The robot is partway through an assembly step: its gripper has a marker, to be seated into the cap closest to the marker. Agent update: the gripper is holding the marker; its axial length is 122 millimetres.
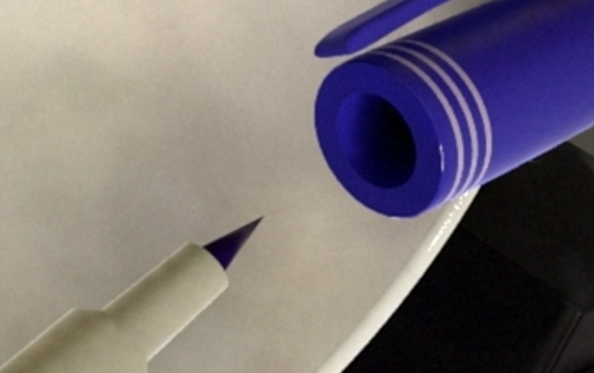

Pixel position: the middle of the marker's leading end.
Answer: [265, 215]
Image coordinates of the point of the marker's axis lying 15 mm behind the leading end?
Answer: [152, 311]
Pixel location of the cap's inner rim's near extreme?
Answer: [408, 125]
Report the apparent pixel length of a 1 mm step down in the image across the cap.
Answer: 9.5
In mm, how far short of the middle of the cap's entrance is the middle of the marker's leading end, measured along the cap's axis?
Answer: 22.7 mm
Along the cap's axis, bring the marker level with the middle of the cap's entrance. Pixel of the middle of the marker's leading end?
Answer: [438, 133]
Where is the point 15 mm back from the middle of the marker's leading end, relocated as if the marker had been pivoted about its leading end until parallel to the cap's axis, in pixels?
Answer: [141, 273]
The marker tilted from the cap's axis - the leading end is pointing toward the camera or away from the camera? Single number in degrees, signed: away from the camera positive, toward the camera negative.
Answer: -9
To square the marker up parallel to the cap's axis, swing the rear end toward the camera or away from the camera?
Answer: Toward
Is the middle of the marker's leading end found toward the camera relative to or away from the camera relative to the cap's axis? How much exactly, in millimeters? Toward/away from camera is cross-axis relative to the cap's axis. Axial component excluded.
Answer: 8.8 mm toward
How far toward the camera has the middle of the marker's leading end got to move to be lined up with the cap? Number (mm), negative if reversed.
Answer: -8.8
